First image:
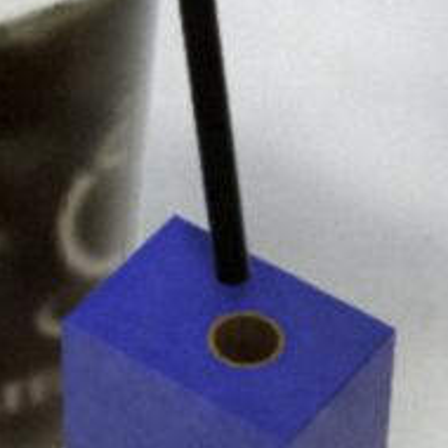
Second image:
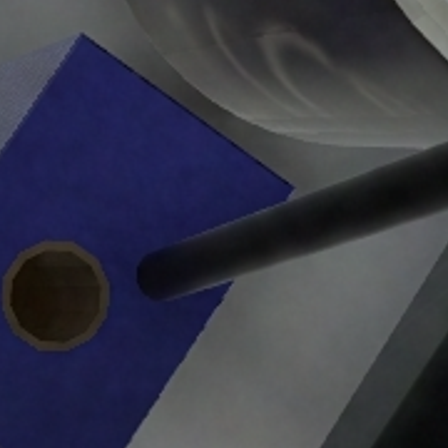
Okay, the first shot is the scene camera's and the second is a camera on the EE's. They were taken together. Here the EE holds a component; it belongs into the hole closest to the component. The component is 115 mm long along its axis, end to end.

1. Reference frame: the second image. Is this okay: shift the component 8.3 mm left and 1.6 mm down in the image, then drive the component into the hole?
No. Tilt the component's rear end 5° left and 7° down in the image, pivoting on its leading end. Then make that move, and guide it straight in.
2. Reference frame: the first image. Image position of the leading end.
(233, 274)
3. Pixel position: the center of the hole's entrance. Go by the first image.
(246, 339)
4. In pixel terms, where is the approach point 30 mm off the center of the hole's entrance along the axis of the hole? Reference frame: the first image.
(251, 152)
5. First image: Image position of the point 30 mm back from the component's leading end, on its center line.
(206, 71)
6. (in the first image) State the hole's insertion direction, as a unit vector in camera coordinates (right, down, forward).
[0.04, 0.77, 0.64]
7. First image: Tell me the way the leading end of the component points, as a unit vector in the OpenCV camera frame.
[0.15, 0.82, 0.55]
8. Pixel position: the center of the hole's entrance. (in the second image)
(55, 296)
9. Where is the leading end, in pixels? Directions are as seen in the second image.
(160, 276)
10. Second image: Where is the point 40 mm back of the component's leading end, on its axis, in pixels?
(365, 204)
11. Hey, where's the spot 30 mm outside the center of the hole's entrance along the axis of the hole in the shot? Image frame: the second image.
(150, 298)
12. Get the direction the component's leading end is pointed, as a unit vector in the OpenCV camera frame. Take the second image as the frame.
[-0.36, 0.17, 0.92]
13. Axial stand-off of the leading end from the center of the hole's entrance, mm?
2.4 mm
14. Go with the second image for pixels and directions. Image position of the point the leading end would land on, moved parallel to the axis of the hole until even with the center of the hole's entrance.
(152, 276)
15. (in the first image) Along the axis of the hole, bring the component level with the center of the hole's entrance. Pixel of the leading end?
(233, 288)
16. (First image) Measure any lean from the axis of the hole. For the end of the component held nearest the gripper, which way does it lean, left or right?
left
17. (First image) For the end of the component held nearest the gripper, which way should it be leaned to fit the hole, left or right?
right
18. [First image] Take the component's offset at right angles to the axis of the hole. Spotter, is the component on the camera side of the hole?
No
